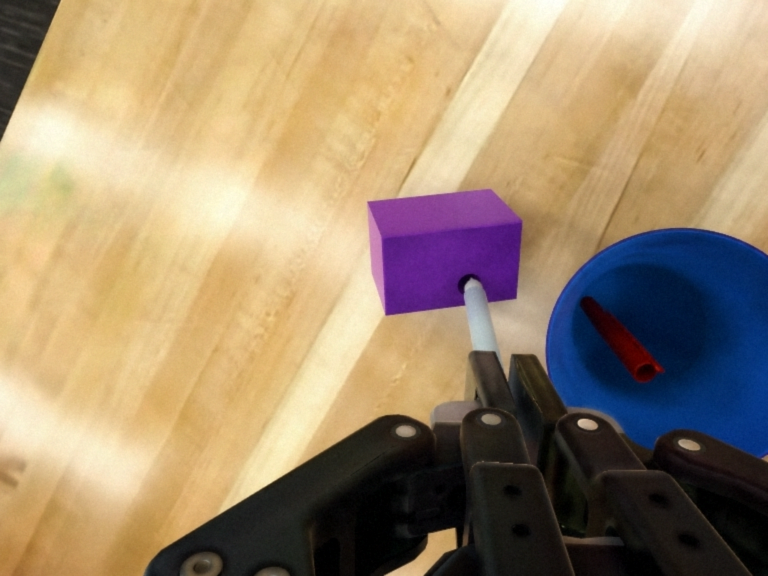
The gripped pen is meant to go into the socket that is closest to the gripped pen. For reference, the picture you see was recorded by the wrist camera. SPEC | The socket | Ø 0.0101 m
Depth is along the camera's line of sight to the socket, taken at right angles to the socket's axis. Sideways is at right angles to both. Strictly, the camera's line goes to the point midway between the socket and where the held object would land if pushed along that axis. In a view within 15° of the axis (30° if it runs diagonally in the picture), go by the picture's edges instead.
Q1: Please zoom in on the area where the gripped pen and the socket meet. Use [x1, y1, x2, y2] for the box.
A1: [440, 230, 540, 330]
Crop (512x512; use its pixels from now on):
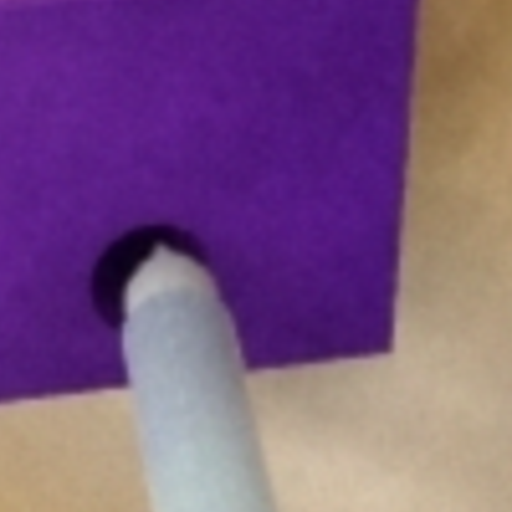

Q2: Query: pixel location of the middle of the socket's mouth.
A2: [150, 280]

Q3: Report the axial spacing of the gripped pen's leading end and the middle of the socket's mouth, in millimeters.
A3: 7 mm

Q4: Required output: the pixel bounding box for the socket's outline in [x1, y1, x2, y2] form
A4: [89, 224, 211, 334]

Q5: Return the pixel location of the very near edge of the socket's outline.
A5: [122, 235]

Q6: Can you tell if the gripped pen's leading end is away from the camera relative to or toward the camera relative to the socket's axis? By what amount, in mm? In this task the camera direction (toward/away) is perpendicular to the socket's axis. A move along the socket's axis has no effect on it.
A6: toward, 7 mm

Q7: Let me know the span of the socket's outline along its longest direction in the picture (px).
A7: 126 px

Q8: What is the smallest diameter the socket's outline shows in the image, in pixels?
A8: 104 px

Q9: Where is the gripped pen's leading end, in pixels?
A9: [160, 246]

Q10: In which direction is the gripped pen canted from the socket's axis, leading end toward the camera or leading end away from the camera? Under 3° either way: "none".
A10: away

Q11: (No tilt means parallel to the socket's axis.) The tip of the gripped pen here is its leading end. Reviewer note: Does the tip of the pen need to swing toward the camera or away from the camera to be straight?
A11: The tip needs to swing 6° toward the camera.

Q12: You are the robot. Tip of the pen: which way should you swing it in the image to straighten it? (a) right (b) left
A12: b

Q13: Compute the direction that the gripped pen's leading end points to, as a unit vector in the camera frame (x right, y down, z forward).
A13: [0.03, -0.48, 0.88]

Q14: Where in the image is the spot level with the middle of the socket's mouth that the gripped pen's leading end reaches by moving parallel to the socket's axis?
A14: [134, 206]
